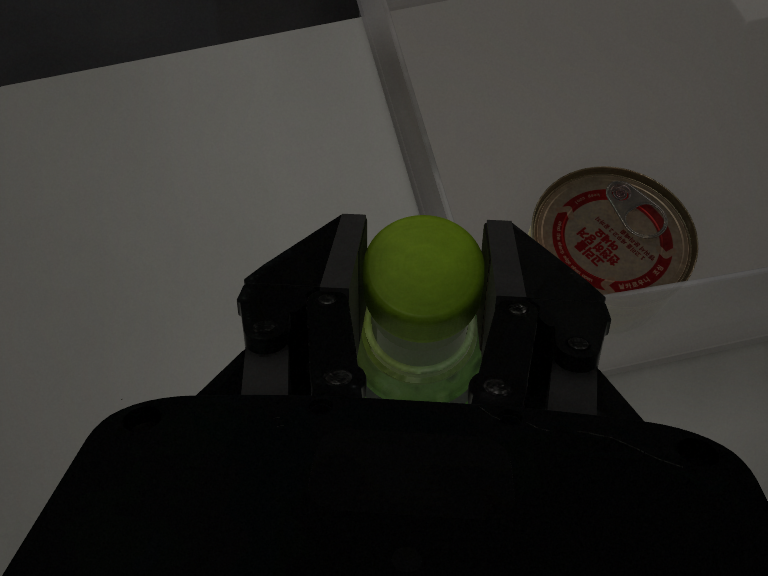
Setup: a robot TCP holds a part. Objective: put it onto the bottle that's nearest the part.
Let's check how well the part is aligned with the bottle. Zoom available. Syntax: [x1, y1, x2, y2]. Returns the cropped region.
[350, 200, 530, 380]
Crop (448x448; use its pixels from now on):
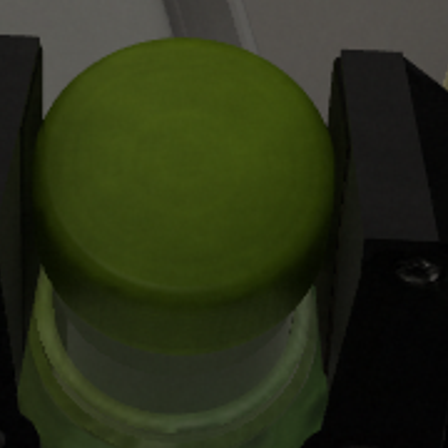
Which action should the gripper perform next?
Shift the part 4 mm closer to the camera. Then slide it straight on.
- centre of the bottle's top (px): [176, 258]
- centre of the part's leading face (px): [180, 217]
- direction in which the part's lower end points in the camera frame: [0.03, 0.43, 0.90]
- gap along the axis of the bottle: 2 mm
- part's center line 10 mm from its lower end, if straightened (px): [184, 171]
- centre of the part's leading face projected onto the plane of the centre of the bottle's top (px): [180, 228]
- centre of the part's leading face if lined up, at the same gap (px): [177, 249]
